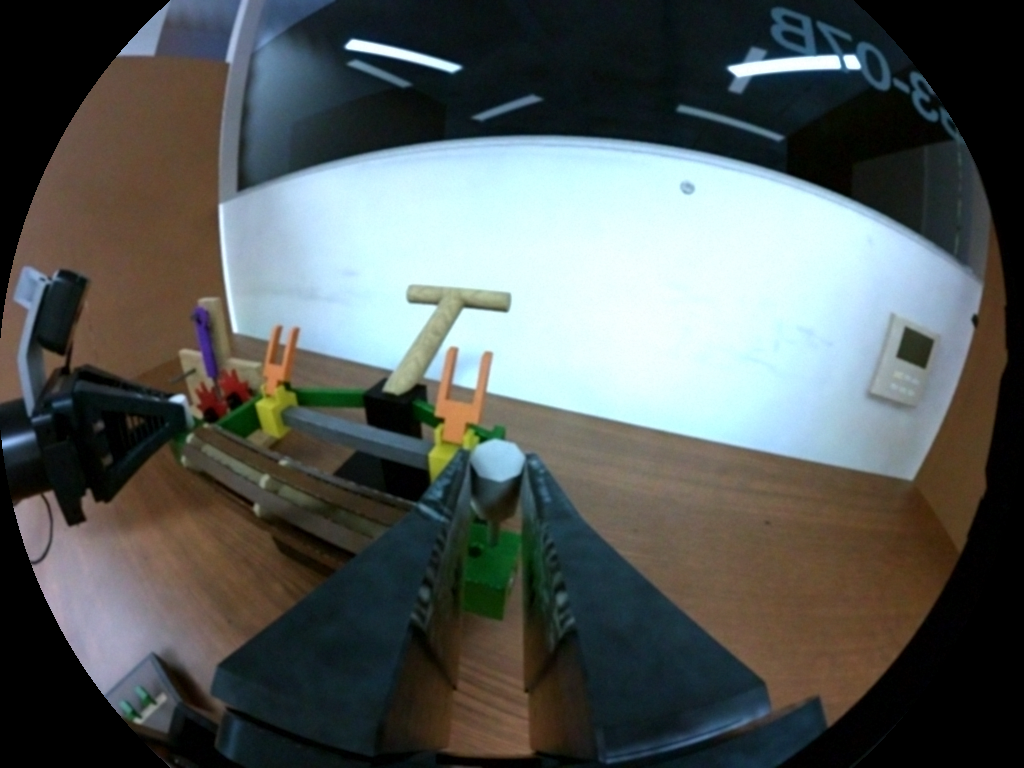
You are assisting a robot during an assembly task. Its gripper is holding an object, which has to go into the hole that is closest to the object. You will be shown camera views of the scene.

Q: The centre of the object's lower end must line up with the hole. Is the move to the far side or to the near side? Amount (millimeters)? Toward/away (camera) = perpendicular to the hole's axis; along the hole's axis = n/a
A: 0.2 mm to the near side
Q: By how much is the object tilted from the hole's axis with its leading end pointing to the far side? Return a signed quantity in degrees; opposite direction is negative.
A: +12
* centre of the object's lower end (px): [493, 546]
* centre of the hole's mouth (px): [475, 550]
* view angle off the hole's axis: 37°
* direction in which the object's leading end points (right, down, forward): [-0.06, 0.79, 0.62]
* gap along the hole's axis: 2.6 mm
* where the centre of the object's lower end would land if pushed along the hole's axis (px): [492, 550]
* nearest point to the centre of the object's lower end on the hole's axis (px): [475, 546]
